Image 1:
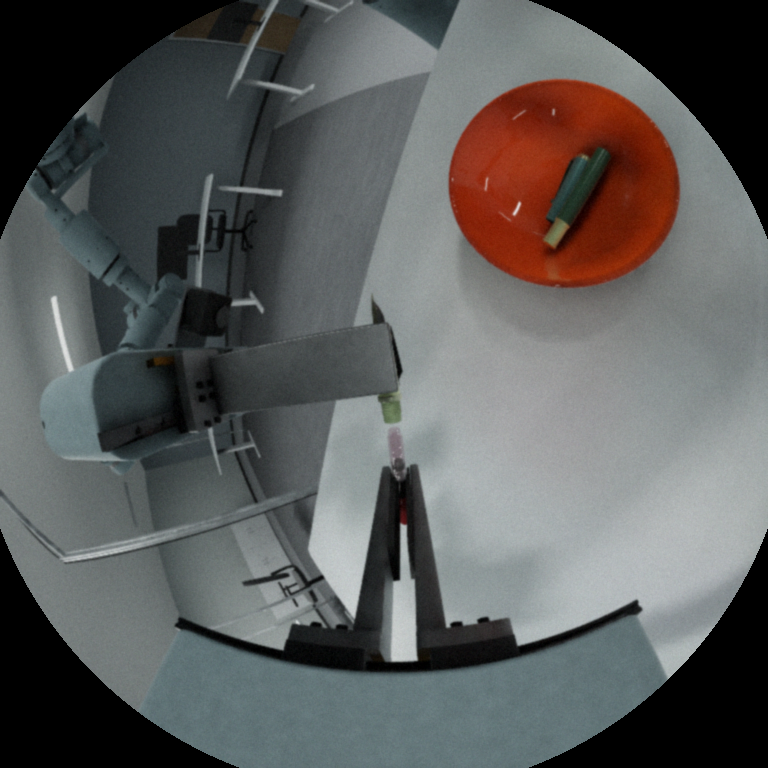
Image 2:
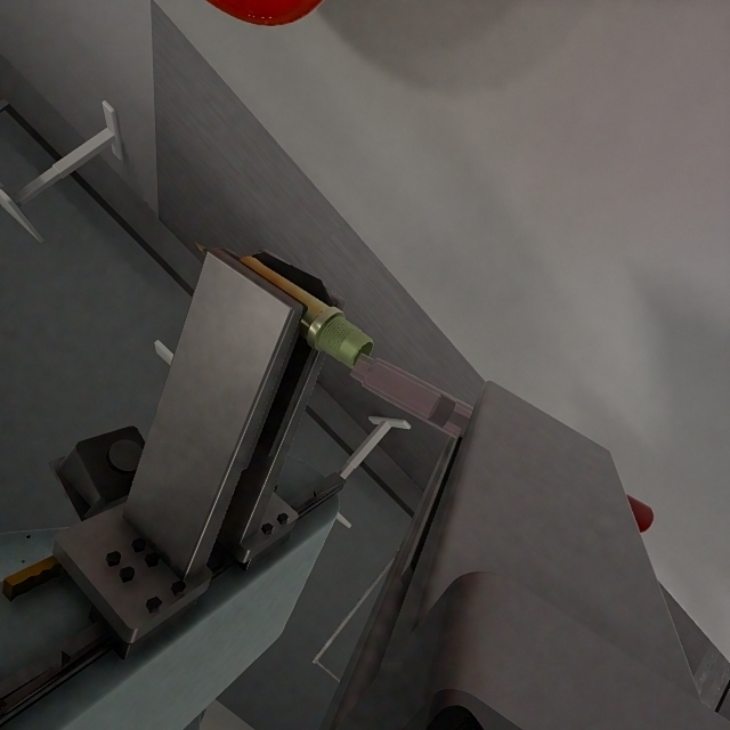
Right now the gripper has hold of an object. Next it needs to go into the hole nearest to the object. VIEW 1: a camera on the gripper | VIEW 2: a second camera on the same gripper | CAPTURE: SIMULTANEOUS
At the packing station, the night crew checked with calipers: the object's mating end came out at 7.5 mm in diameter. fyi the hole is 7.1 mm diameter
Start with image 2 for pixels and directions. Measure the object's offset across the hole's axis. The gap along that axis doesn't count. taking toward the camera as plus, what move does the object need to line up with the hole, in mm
-6.7 mm

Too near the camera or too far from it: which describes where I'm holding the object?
Too near the camera.

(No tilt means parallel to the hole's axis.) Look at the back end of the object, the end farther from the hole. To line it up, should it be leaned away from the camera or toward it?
Toward it

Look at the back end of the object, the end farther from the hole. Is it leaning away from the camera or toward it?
Away

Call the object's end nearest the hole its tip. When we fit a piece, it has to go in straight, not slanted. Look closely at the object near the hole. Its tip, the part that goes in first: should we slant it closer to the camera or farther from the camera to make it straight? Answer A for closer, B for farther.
B

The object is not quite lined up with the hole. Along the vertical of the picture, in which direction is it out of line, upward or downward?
Downward

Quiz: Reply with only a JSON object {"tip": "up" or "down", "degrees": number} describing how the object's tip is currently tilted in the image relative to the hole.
{"tip": "down", "degrees": 6.8}
